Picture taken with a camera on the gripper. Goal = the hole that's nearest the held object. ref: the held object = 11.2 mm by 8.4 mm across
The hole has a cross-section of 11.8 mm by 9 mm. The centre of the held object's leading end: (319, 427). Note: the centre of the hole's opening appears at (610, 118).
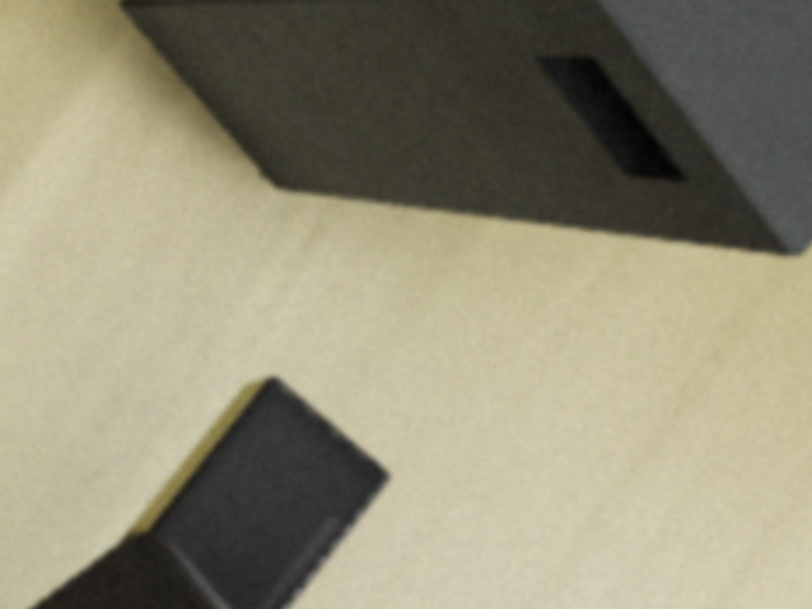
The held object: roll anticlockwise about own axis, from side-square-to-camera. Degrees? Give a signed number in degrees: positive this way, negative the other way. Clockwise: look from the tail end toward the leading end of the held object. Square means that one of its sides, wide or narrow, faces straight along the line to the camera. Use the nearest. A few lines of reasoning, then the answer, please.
Across its leading end, its midline runs from (260, 376) to (378, 477)
Square to the camera, that would run from (258, 378) to (381, 476)
So it's rolled about 10° clockwise
Answer: -10

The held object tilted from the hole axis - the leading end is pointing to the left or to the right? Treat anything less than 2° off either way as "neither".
left

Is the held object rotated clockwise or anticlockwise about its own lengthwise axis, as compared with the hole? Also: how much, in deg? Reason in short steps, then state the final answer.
Across its leading end, its midline runs from (260, 376) to (378, 477)
Matched to the hole, that would run from (266, 376) to (372, 477)
So it's rolled about 13° anticlockwise
Answer: anticlockwise, 13°

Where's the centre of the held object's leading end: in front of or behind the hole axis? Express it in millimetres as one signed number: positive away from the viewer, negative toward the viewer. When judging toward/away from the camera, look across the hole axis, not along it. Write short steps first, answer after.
Leading end at (319, 427), hole at (610, 118)
Gap along the axis ≈ 30.3 mm
Pushed straight in, it lands at (603, 130)
Its miss has a component of 12.9 px away from the viewer
Scale that way ≈ 4.79 px/mm
Offset = 12.9 / 4.79 = 2.7 mm
Answer: 2.7
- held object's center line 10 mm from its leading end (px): (233, 536)
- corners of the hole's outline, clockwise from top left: (532, 56), (592, 56), (689, 182), (626, 176)
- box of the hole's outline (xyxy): [532, 56, 689, 182]
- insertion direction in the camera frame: [0.68, -0.72, 0.14]
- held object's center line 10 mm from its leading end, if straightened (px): (223, 528)
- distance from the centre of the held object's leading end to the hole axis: 2.7 mm
